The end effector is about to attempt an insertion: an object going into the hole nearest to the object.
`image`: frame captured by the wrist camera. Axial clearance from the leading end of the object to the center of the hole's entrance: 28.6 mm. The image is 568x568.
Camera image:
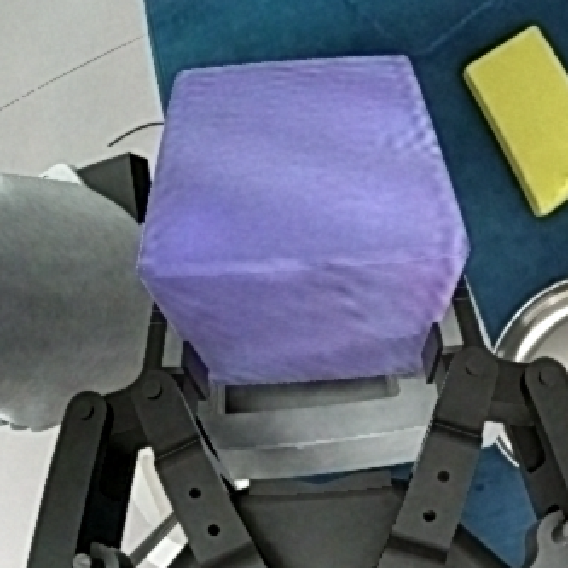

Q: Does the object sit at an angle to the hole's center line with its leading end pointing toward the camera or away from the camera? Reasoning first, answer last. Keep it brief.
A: Leading end at (309,288)
50 mm back along its center line: (300,199)
If it were straight, that would be at (297,177)
The difference has a component of 19.6 px toward the camera
At about 2.22 px/mm, that's 19.6 / 2.22 = 8.8 mm
Its tail end leans asin(8.8 / 50) = 10° that way, so its leading end points away from the camera
Answer: Away

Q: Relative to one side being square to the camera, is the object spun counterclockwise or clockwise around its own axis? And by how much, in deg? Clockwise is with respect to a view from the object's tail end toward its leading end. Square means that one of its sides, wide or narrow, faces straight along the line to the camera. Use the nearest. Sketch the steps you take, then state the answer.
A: Across its leading end, its midline runs from (214,294) to (406,280)
Square to the camera, that would run from (213,297) to (405,277)
So it's rolled about 2° clockwise
Answer: 2° clockwise

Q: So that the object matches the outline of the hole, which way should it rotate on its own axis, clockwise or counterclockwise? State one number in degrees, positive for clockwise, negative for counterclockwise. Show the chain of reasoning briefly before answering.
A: Across its leading end, its midline runs from (214,294) to (406,280)
Matched to the hole, that would run from (213,297) to (405,277)
So it's rolled about 2° clockwise
Answer: -2

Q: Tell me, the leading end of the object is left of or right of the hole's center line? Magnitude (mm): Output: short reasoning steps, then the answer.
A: Leading end at (309,288), hole at (297,328)
Gap along the axis ≈ 28.6 mm
Pushed straight in, it lands at (314,332)
Its miss has a component of 16.9 px right
Scale that way ≈ 2.48 px/mm
Offset = 16.9 / 2.48 = 6.8 mm
Answer: 6.8 mm right

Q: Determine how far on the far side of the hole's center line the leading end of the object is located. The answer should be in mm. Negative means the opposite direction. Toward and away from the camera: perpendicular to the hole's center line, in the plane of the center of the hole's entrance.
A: -3.3

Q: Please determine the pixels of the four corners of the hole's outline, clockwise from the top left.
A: (215,271), (369,254), (401,395), (208,415)

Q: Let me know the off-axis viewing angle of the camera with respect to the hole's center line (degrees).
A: 35

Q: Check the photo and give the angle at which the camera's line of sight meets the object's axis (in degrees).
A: 29

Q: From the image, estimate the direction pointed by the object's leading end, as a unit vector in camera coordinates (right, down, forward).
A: [0.02, 0.62, 0.78]

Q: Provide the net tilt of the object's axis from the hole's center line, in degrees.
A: 10
